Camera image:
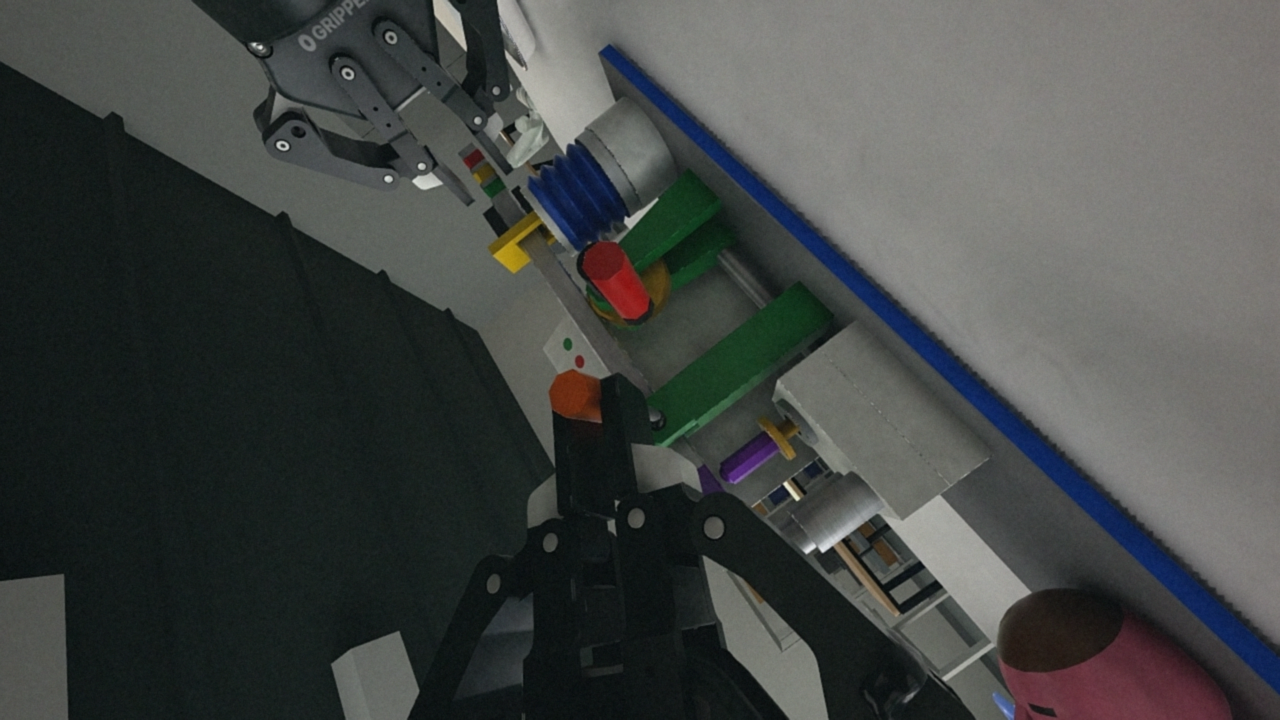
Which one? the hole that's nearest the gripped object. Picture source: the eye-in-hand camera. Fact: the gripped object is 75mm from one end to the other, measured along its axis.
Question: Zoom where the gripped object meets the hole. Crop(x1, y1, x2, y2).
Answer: crop(620, 380, 720, 480)
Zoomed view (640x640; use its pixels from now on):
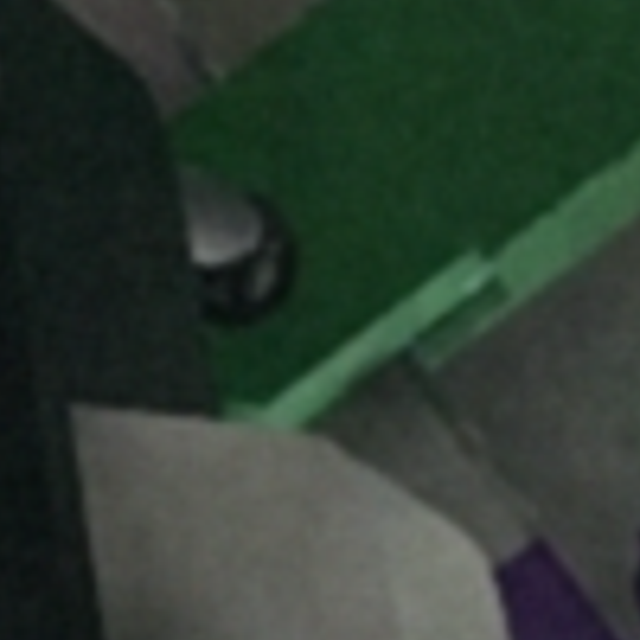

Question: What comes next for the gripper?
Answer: Tilt the gripped object's back end 9 degrees right, pivoting on its leading end. Move the gripped object 4.4 mm left. Then guide it straight in.

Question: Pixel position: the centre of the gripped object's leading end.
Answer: (241, 226)

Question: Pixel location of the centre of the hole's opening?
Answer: (230, 259)

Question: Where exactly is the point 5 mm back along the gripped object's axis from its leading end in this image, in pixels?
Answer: (216, 220)

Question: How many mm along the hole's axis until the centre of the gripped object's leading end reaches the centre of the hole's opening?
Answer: Can't tell exactly from nearly end-on: probably 7 to 29 mm. A look from the side would help.

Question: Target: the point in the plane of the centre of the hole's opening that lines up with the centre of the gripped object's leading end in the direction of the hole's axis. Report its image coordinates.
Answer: (287, 255)
